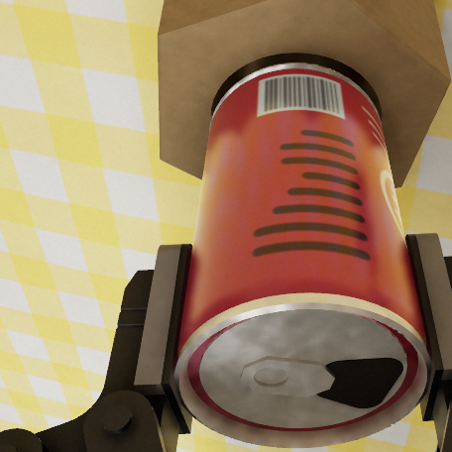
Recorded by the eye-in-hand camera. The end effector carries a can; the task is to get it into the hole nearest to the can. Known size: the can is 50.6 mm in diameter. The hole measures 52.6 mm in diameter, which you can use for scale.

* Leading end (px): x=296, y=139
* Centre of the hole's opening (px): x=297, y=123
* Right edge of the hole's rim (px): x=381, y=123
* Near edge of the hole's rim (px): x=296, y=52
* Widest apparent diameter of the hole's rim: 171 px
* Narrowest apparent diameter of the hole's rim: 127 px
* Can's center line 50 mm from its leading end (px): x=300, y=260
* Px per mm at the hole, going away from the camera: 2.4
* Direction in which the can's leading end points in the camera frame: [-0.06, -0.71, 0.70]
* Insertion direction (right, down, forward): [-0.04, -0.83, 0.56]
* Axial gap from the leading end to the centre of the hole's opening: 10.3 mm
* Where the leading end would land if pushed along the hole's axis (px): x=296, y=115
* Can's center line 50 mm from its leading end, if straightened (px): x=298, y=284
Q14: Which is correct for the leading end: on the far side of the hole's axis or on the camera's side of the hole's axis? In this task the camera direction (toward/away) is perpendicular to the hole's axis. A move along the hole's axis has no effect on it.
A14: Camera's side
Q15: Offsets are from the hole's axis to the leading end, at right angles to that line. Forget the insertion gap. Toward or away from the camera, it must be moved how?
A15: Away from the camera
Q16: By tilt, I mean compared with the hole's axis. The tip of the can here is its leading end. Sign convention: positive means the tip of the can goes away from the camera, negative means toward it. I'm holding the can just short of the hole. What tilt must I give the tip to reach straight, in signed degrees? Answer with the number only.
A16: -11
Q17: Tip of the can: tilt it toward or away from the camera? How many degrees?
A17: Toward, 11°
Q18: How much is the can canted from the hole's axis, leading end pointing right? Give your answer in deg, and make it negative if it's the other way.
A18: -1
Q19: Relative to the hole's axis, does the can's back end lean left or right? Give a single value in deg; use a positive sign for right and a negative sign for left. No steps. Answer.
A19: 1
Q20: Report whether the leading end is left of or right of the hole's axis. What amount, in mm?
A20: Left, 0.2 mm
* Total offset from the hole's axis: 3.5 mm
